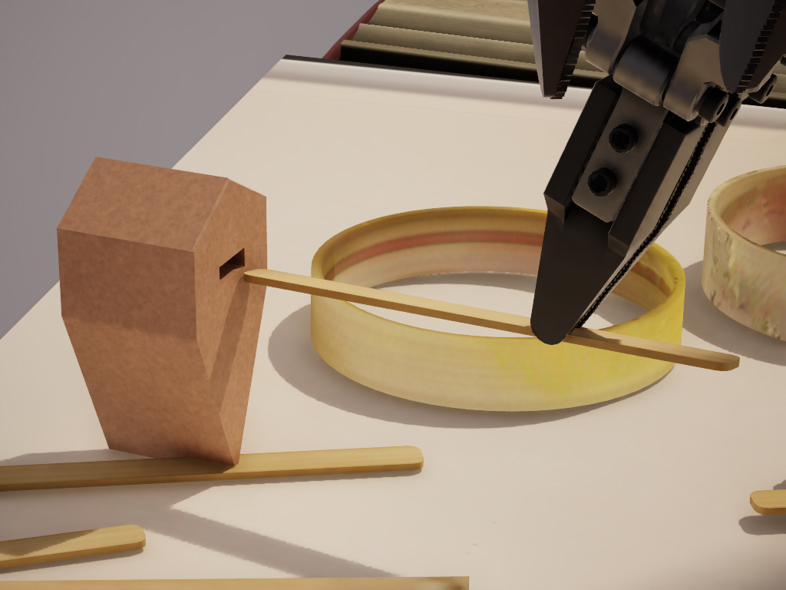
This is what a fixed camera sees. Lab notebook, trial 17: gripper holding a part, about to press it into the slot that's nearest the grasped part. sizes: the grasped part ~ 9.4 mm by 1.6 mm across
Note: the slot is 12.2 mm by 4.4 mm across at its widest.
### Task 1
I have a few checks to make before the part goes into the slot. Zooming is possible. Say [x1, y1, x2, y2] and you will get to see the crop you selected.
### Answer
[170, 170, 380, 380]
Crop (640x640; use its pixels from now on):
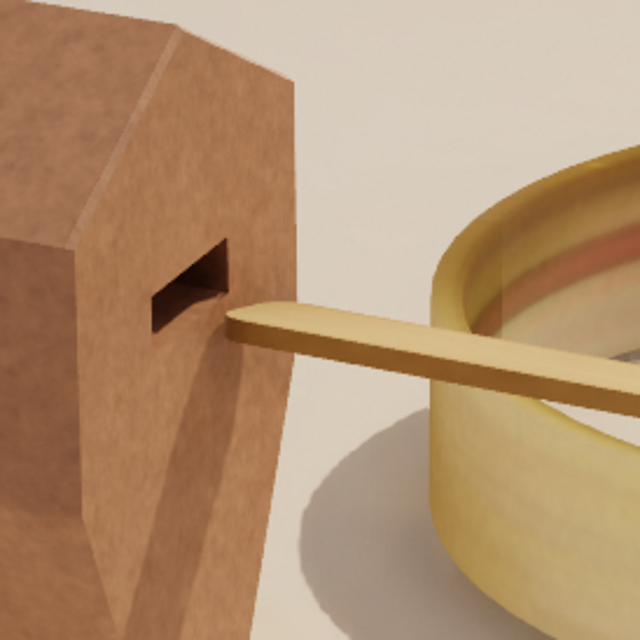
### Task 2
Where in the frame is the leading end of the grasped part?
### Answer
(245, 318)
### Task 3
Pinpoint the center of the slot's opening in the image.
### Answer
(190, 294)
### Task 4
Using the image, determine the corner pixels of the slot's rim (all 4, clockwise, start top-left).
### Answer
(151, 296), (227, 236), (228, 292), (152, 354)
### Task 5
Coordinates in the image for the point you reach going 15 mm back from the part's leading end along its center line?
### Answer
(424, 351)
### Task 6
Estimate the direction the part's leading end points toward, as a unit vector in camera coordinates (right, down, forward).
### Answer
[-0.88, -0.16, 0.46]
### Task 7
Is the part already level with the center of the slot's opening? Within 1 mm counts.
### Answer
yes
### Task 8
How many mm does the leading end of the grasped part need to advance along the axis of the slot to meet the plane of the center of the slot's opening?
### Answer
1 mm
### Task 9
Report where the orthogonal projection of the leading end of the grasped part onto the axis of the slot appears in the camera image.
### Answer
(200, 296)
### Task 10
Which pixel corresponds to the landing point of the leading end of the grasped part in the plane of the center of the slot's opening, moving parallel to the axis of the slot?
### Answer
(235, 316)
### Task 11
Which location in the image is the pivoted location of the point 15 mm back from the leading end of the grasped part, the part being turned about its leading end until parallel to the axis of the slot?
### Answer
(435, 351)
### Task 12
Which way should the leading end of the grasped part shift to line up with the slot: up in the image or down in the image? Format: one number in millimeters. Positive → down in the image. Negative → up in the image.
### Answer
-1
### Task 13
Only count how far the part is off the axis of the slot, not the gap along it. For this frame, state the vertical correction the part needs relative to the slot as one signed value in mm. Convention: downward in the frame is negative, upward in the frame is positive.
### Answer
+1 mm
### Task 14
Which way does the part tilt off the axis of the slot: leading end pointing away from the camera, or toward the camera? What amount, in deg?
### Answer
6° away
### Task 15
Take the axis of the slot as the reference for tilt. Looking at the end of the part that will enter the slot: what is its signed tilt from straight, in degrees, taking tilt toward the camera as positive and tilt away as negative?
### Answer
-6°
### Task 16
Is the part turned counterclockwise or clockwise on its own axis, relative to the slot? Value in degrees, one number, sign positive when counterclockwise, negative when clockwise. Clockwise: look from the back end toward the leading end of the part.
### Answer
-13
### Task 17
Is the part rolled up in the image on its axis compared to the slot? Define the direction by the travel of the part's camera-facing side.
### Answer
yes
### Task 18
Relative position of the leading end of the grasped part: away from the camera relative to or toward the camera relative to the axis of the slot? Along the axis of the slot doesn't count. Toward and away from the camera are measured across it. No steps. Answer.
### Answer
away
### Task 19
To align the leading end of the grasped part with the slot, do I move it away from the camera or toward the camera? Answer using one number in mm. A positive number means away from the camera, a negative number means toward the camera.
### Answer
-8
